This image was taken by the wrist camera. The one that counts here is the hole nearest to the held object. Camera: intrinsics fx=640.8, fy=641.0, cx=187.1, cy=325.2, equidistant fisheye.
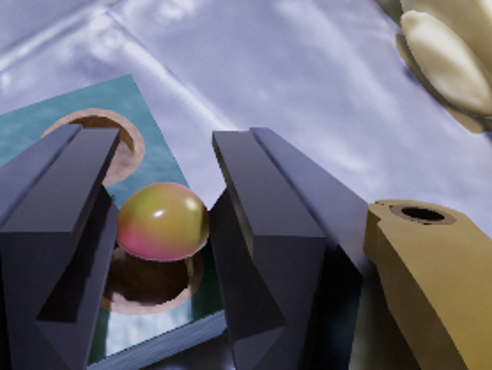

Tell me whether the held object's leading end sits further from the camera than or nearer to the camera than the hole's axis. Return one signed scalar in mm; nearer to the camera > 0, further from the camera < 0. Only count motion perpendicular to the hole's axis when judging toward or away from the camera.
-5
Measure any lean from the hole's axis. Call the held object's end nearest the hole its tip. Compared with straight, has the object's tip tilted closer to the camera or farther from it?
Closer to the camera.
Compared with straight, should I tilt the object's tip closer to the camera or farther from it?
Farther from the camera.
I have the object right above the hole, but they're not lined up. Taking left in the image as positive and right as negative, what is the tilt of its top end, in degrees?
-8°
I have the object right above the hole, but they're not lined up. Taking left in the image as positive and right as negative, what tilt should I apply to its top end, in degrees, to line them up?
8°
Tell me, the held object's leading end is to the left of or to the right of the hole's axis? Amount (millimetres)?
right, 1 mm
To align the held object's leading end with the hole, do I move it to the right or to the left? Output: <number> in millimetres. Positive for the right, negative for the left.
-1
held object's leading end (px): [159, 229]
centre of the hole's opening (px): [144, 269]
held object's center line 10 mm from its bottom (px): [173, 206]
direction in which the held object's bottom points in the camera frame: [-0.30, 0.32, 0.90]
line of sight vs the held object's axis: 31 degrees
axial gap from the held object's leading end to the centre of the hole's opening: 11 mm
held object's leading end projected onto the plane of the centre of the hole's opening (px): [154, 249]
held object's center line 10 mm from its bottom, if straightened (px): [165, 208]
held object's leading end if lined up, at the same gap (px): [148, 250]
